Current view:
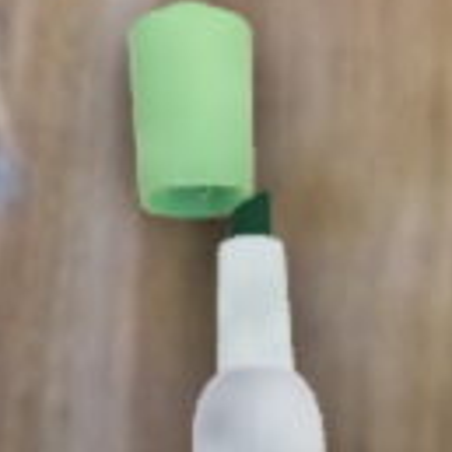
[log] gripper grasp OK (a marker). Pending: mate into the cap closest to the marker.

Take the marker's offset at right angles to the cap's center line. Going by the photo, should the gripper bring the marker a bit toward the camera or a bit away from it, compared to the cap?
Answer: A bit away from the camera, 15.8 mm.
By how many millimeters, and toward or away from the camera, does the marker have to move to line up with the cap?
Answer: 15.8 mm away from the camera.
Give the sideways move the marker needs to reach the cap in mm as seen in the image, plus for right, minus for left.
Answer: -7.9 mm
